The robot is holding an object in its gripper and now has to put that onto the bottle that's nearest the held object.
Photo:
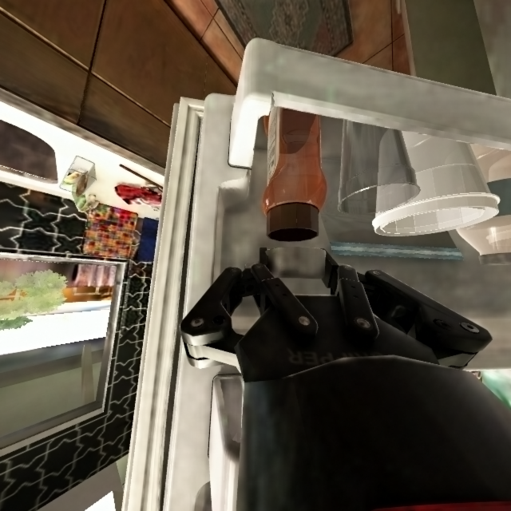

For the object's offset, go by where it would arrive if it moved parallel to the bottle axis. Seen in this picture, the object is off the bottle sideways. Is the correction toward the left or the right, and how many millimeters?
Toward the left, 2.2 mm

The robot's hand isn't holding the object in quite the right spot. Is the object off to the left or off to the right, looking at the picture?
It's off to the right.

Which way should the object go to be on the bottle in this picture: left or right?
left
